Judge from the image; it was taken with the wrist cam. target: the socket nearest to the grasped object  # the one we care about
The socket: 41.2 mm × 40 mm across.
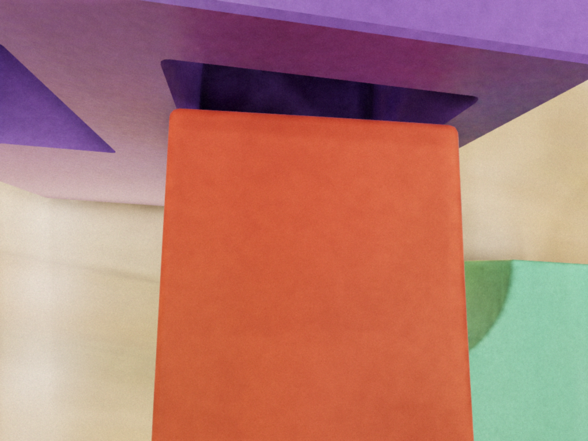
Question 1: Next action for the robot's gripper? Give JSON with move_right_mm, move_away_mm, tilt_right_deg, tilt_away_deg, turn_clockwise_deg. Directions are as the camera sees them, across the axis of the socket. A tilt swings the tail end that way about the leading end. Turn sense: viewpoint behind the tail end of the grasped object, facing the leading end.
{"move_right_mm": 0.1, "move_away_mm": -0.3, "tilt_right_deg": -2, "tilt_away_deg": 1, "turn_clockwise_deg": 2}

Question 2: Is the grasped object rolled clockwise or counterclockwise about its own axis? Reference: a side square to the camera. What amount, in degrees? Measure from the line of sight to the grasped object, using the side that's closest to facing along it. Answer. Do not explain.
Clockwise, 8 degrees

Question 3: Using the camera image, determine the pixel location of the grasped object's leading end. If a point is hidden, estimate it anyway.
x=299, y=159

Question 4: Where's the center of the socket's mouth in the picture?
x=300, y=137

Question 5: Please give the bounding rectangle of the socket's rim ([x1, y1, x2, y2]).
[154, 56, 483, 175]

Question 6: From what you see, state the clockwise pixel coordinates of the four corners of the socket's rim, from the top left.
x=154, y=56, x=483, y=97, x=369, y=175, x=195, y=160

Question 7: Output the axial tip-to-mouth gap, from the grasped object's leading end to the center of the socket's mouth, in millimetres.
3.8 mm

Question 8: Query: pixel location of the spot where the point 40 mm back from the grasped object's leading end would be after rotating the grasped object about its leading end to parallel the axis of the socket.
x=287, y=403

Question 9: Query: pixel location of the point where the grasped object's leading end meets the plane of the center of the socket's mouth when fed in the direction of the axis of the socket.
x=300, y=137

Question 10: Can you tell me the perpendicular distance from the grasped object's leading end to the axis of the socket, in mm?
0.3 mm
